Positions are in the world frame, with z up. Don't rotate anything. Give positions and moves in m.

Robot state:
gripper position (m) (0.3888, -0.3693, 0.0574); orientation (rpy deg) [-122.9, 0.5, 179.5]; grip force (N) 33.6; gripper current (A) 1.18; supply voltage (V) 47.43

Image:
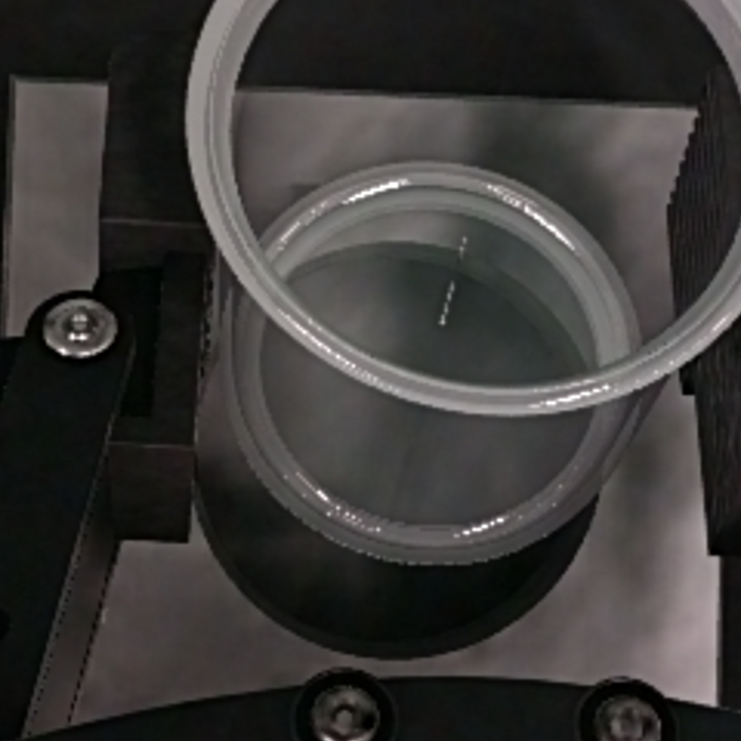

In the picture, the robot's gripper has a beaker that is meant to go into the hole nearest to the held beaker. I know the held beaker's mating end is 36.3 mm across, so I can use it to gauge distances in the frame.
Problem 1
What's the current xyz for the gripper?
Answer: (0.3888, -0.3693, 0.0574)
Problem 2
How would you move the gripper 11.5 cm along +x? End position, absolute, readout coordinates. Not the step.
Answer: (0.5038, -0.3693, 0.0574)
